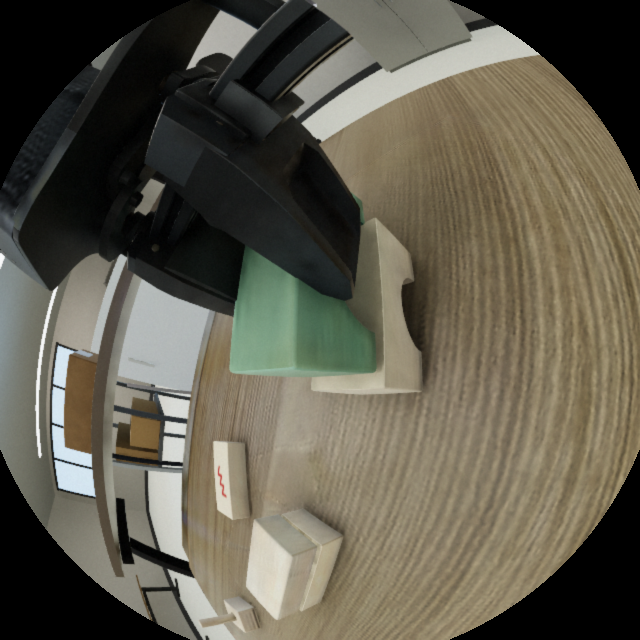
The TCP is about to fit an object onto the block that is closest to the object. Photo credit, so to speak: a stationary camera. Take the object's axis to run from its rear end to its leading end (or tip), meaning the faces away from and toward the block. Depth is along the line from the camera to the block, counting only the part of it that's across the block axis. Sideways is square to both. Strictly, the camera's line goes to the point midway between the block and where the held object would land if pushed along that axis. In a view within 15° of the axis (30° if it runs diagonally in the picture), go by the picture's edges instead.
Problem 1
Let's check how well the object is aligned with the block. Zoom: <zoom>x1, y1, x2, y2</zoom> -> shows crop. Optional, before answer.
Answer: <zoom>170, 130, 550, 510</zoom>
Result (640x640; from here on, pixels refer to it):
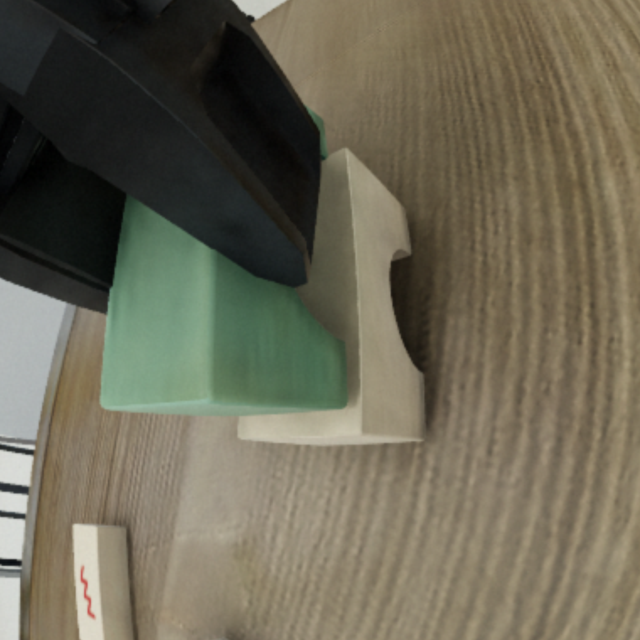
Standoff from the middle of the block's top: 4 mm

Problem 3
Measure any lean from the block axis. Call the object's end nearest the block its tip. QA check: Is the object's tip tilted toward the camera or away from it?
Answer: The tip is tilted 2° away from the camera.

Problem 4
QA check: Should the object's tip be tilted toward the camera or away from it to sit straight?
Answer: The tip should be tilted 2° toward the camera.
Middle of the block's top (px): (295, 284)

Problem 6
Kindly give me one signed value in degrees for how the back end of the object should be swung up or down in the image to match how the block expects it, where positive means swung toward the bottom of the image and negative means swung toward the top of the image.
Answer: -4°

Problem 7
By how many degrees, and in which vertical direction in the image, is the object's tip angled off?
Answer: 4° up
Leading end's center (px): (278, 262)

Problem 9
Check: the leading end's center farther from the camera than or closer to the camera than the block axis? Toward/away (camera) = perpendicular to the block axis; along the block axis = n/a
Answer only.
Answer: Farther

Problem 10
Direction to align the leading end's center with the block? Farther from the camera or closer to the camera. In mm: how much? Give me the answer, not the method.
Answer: Closer, 4 mm

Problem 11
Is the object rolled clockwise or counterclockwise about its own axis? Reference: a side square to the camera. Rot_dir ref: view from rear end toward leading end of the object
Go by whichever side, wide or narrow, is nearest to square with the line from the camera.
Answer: Counterclockwise
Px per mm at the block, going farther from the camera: 3.4
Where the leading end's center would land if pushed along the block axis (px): (290, 269)
